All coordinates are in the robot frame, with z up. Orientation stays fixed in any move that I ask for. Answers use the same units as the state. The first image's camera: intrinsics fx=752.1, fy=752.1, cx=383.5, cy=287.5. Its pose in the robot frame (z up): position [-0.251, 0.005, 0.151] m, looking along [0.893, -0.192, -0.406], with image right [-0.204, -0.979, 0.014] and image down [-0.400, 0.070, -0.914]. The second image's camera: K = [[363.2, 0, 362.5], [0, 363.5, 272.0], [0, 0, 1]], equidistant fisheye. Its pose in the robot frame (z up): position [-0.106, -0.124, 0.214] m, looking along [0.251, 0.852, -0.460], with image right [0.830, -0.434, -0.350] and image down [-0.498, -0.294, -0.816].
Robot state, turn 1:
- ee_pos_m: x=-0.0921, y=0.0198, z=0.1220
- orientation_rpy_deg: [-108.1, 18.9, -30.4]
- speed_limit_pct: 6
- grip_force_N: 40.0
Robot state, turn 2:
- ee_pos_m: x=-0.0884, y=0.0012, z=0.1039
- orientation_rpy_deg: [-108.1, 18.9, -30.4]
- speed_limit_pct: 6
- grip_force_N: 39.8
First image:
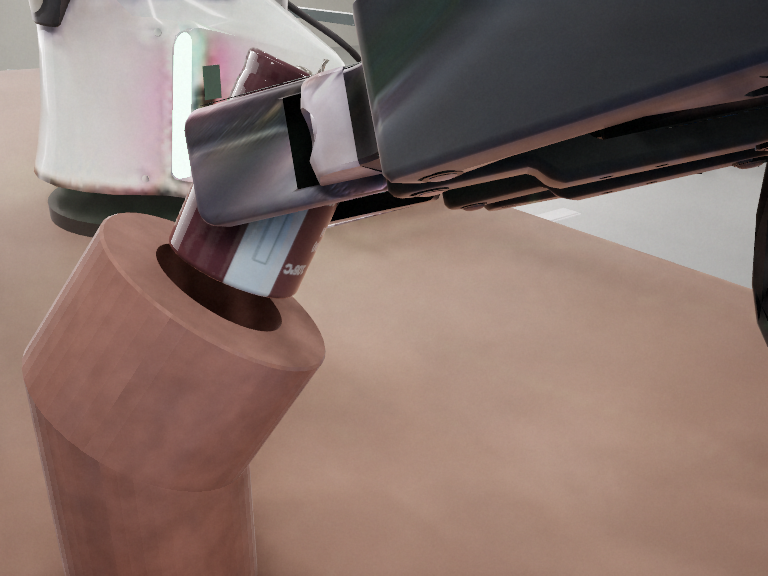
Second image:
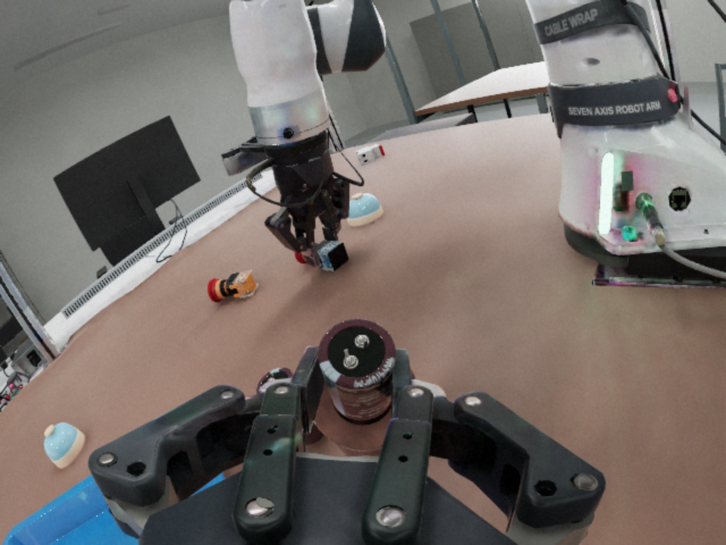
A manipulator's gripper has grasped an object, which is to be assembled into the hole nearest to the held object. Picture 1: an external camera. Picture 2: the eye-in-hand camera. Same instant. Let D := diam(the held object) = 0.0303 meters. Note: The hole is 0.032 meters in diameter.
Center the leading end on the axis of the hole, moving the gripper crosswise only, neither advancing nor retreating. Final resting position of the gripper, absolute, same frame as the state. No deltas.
x=-0.0884, y=0.0011, z=0.1038
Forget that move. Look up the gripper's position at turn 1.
x=-0.0921, y=0.0198, z=0.1220
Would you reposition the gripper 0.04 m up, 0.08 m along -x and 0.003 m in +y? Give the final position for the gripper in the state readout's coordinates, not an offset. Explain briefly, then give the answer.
Now at x=-0.0884, y=0.0012, z=0.1039
Move by x=-0.0800, y=0.0030, z=0.0400
x: -0.0884 - 0.0800 = -0.1684
y: 0.0012 + 0.0030 = 0.0042
z: 0.1039 + 0.0400 = 0.1439
Answer: x=-0.1684, y=0.0042, z=0.1439
